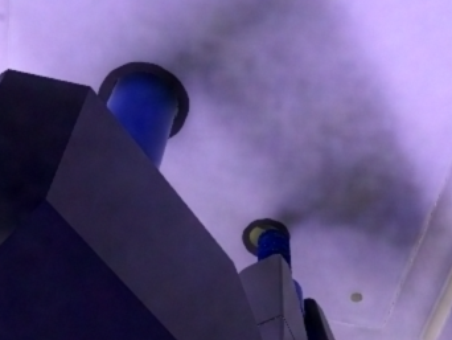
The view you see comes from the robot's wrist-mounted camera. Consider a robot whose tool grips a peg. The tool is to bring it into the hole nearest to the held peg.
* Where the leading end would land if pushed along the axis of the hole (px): (274, 228)
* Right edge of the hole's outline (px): (282, 239)
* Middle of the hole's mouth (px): (265, 238)
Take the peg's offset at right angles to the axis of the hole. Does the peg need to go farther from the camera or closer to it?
Farther from the camera, by 3.5 mm.
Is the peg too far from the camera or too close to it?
Too close to the camera, by 3.5 mm.
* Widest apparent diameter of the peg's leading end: 32 px
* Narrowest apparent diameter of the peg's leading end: 25 px
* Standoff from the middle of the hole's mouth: 5.4 mm
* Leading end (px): (273, 240)
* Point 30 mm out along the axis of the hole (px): (260, 314)
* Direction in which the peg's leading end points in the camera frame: [0.04, -0.59, 0.80]
